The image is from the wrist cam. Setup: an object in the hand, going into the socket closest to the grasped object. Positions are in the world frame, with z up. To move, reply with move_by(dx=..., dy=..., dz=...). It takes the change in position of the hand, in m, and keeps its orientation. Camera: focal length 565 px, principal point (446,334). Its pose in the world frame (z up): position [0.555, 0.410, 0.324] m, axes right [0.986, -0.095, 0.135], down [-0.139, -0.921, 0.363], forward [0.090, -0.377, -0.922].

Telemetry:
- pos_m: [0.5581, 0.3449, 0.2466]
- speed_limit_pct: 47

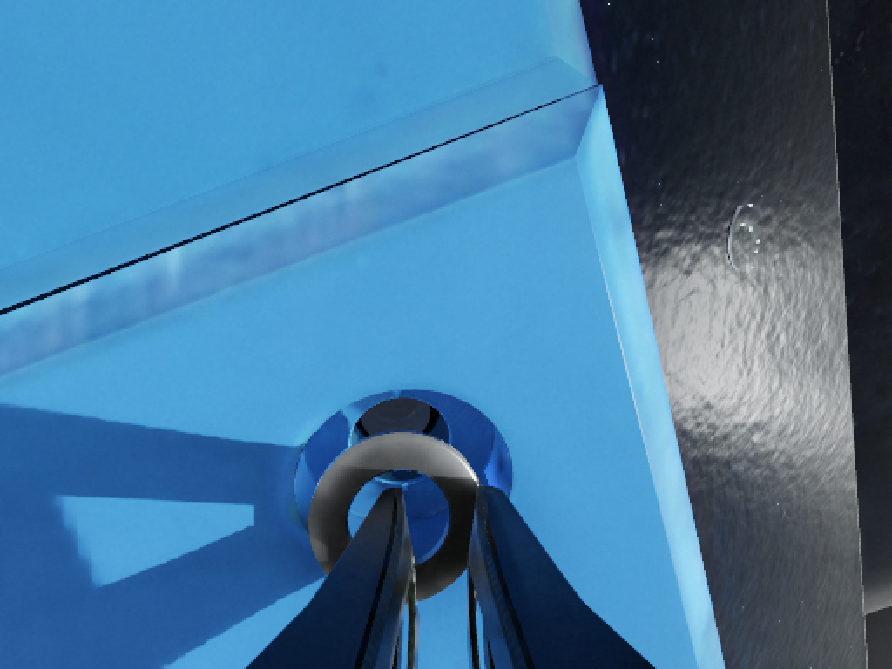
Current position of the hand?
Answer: [0.5581, 0.3449, 0.2466]
